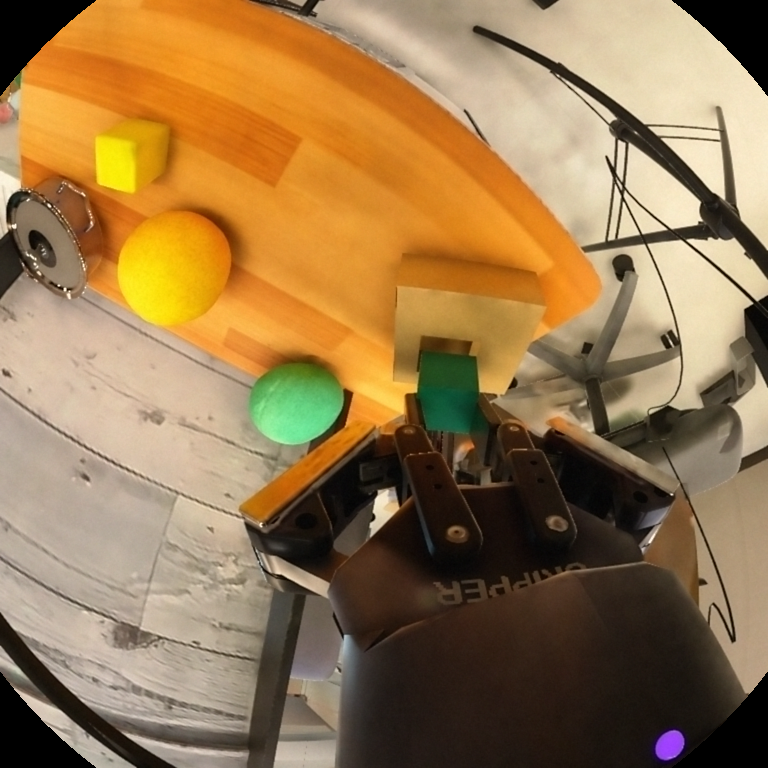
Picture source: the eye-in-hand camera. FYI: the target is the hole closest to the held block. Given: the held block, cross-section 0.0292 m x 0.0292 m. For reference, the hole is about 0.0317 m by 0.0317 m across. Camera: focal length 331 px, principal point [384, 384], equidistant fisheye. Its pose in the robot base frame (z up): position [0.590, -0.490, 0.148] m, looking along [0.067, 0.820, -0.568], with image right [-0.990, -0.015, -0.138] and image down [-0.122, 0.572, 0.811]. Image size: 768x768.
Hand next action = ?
Tilt the held block's tail end 14.7° away from the camera, pivoting on its leading end. Turn it 2.8° clockwise, as seen from its tail end. Shift the held block 5.4 mm towards the camera. Then push it straight in.
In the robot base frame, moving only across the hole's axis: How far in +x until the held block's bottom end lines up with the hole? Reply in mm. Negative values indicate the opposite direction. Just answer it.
0.9
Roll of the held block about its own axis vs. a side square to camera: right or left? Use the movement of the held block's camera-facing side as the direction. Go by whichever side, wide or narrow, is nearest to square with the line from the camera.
right
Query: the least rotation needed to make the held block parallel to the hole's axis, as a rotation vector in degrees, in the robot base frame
[-15, -2, 0]
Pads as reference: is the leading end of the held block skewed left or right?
right
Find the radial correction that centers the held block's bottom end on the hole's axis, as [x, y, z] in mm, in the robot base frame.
[0.9, -5.3, 0.0]
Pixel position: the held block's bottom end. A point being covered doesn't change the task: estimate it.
[446, 374]
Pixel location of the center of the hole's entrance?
[446, 358]
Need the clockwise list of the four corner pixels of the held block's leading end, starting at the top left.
[422, 349], [476, 355], [468, 396], [418, 391]
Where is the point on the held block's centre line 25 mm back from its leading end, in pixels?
[445, 405]
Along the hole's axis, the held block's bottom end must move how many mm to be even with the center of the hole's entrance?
7.2 mm
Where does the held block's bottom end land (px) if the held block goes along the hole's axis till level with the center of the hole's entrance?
[446, 364]
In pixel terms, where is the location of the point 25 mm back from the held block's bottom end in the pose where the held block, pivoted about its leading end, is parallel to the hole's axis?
[445, 413]
